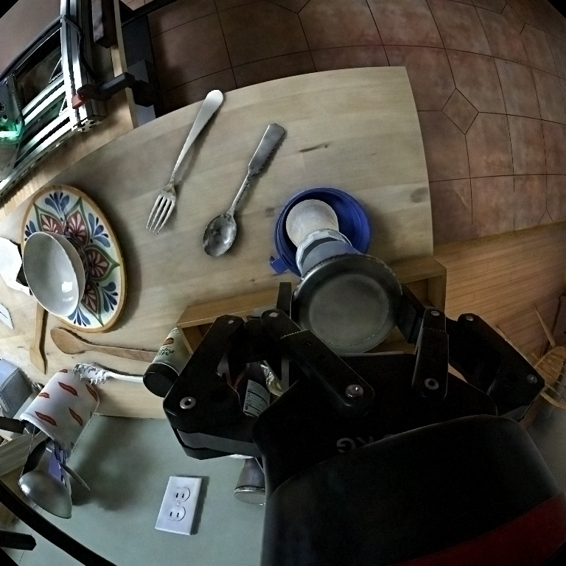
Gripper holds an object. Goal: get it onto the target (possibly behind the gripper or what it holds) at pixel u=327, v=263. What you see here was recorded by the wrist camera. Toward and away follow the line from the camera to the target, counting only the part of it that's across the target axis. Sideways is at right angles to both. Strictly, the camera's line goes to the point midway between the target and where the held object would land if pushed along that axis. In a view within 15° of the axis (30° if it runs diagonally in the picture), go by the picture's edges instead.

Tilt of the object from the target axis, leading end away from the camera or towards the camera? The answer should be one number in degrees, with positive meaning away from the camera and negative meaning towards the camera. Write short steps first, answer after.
If it were straight, the object would be seen about 24° from end-on
It's seen about 22° from end-on
Its rear end leans 24 - 22 = 2° towards the camera, so its leading end points away from the camera
Answer: 2
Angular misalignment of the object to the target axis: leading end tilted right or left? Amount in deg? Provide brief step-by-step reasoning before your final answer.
Leading end at (333, 271)
50 mm back along its center line: (345, 301)
If it were straight, that would be at (346, 303)
The difference has a component of 0.1 px left
At about 1.69 px/mm, that's 0.1 / 1.69 = 0.1 mm
Its rear end leans asin(0.1 / 50) = 0° that way
Answer: 0°
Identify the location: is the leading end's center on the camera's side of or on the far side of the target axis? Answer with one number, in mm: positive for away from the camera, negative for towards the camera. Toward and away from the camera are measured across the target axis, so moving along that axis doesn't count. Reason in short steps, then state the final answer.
Leading end at (333, 271), target at (327, 263)
Gap along the axis ≈ 2.9 mm
Pushed straight on, it lands at (333, 270)
Its miss has a component of 8.7 px away from the camera
Scale that way ≈ 1.21 px/mm
Offset = 8.7 / 1.21 = 7.2 mm
Answer: 7.2
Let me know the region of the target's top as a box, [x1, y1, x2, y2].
[298, 235, 355, 289]
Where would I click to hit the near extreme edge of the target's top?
(316, 237)
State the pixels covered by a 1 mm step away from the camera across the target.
1.2
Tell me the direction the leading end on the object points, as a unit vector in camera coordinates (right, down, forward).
[0.03, -0.39, 0.92]
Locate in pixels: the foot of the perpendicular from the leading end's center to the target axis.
(327, 264)
